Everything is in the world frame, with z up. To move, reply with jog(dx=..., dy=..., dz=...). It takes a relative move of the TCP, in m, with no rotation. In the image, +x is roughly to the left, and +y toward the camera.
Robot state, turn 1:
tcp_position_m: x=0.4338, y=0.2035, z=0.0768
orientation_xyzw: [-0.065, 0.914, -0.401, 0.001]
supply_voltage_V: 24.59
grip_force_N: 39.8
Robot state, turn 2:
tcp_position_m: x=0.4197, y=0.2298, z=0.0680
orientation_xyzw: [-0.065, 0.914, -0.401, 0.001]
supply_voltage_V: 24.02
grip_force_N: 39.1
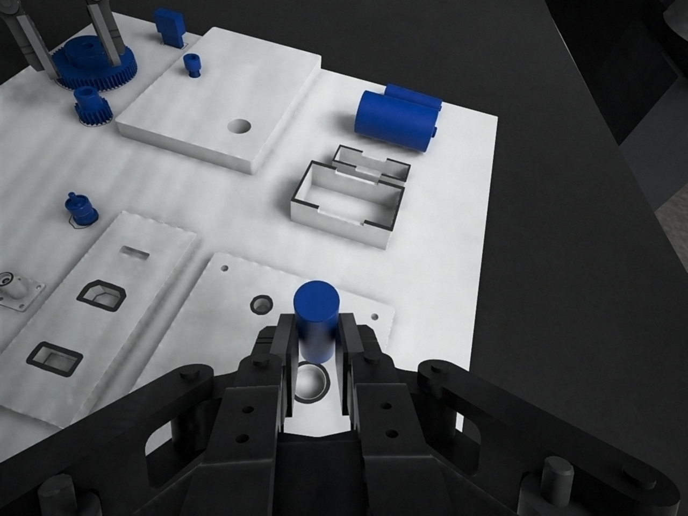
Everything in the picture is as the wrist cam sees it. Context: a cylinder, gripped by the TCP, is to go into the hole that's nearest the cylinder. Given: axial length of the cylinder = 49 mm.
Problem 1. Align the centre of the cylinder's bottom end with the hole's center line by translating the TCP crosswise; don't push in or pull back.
jog(dx=0.0022, dy=0.0076, dz=0.0000)
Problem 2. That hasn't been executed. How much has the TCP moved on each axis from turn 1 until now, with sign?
x=-0.0141, y=0.0263, z=-0.0088
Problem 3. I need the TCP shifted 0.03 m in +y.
jog(dx=0.0000, dy=0.0300, dz=0.0000)
